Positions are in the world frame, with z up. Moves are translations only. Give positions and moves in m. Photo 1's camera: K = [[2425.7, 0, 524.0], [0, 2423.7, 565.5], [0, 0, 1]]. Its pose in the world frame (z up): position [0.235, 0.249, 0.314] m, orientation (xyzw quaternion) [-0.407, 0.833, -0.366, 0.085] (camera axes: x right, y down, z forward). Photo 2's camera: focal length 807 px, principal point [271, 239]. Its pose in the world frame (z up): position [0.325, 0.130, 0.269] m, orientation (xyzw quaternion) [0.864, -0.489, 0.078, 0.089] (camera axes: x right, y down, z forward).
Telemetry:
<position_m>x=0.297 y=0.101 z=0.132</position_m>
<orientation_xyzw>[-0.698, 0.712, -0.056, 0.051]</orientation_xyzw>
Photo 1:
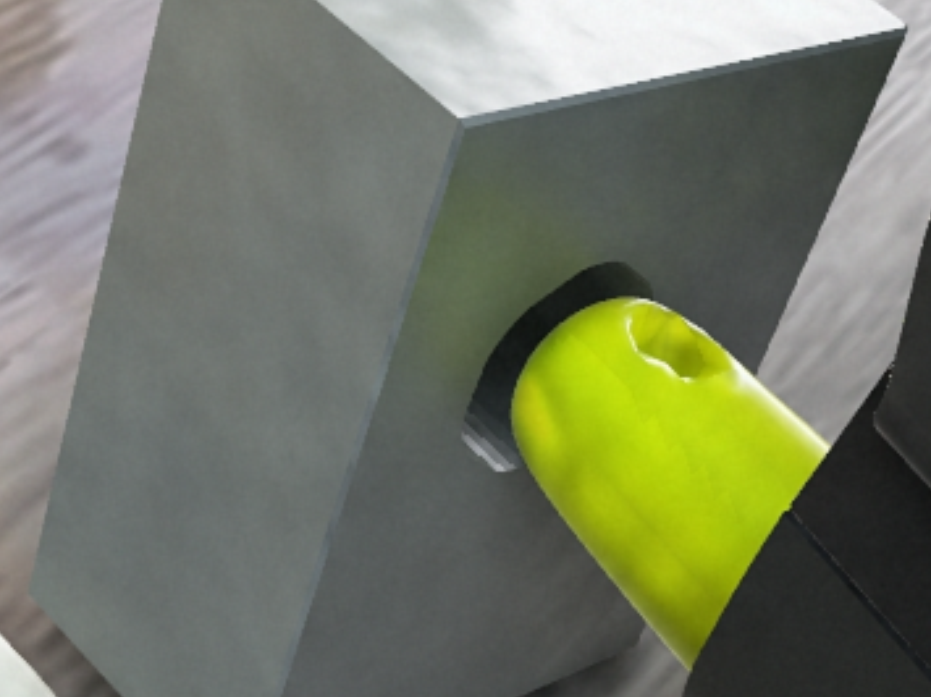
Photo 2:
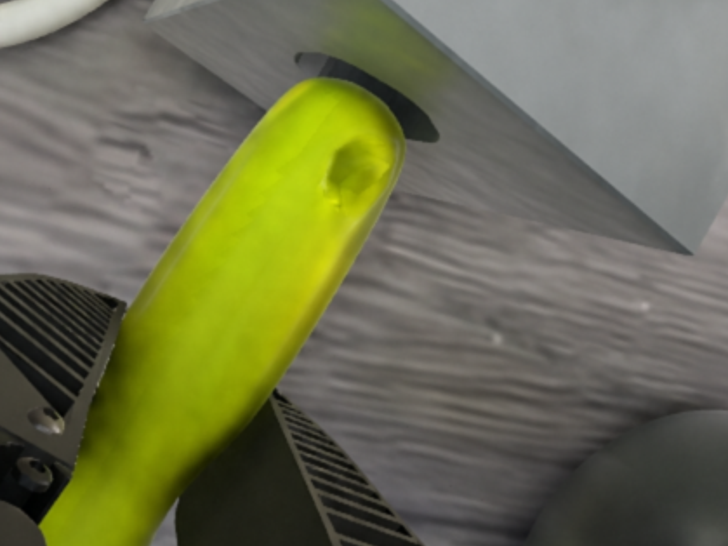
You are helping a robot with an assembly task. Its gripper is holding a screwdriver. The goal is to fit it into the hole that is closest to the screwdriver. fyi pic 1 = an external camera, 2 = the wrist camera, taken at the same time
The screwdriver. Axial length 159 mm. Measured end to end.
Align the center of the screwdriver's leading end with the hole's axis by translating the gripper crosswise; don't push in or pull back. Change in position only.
x=0.000 y=-0.001 z=-0.004
